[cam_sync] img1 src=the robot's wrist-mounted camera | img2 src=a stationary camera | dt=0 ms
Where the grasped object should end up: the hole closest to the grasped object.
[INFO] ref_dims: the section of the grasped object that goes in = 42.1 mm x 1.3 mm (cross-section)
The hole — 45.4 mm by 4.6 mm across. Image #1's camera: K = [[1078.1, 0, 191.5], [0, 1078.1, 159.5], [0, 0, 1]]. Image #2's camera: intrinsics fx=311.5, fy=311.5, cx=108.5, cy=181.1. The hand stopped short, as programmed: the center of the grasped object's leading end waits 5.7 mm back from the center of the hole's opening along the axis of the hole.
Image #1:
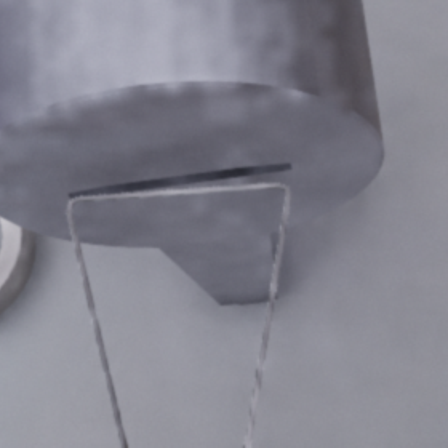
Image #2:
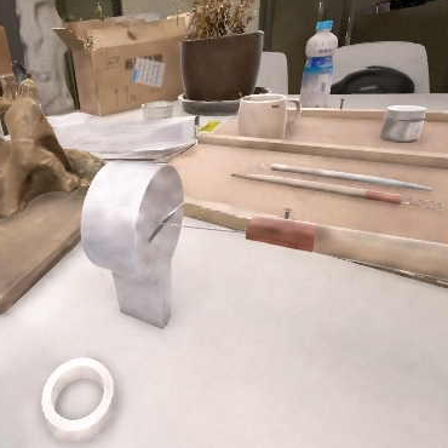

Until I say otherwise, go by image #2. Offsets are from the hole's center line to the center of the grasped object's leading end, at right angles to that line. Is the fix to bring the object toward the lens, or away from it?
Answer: Away from the lens, 3.7 mm.

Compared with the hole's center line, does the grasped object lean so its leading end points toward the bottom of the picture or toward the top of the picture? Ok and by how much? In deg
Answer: Down, 0.2°

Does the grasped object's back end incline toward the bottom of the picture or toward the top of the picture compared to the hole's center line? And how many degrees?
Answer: Up, 0.2°

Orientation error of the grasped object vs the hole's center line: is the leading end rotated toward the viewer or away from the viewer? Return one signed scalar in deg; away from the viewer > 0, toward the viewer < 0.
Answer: 1.2

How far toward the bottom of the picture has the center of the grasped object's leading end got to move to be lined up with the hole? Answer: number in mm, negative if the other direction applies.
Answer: 8.9

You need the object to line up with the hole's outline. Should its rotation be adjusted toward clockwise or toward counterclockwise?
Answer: It should be adjusted toward counterclockwise.

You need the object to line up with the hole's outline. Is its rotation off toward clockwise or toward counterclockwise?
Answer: It's off toward clockwise.
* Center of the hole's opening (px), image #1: [178, 180]
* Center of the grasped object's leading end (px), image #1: [178, 189]
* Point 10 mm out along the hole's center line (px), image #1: [181, 228]
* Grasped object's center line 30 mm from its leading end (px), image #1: [184, 345]
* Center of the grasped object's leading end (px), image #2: [171, 212]
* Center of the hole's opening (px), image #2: [163, 223]
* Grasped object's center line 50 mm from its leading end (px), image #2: [251, 226]
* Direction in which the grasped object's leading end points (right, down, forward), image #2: [-0.83, -0.12, 0.55]
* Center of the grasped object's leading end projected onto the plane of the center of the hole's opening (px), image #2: [163, 210]
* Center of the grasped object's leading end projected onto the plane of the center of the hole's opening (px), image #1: [176, 161]
